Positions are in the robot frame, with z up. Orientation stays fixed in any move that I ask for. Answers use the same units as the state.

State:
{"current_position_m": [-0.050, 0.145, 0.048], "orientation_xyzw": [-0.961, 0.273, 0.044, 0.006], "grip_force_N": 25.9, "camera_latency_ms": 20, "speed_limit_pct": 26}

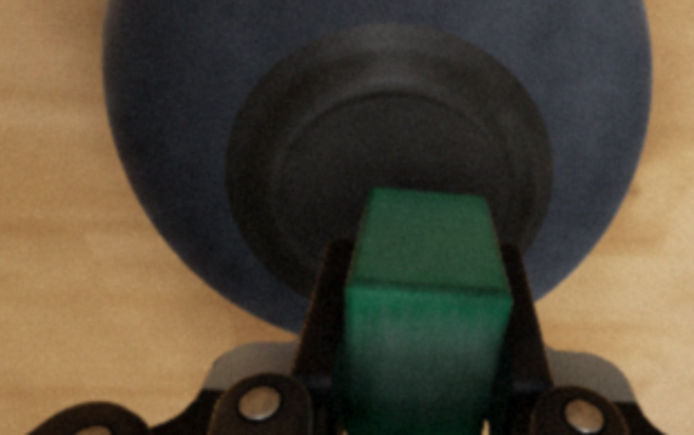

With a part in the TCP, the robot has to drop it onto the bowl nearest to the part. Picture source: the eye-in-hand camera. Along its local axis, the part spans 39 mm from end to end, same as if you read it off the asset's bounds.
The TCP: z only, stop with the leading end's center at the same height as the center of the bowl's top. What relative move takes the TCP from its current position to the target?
[0.000, 0.000, -0.012]
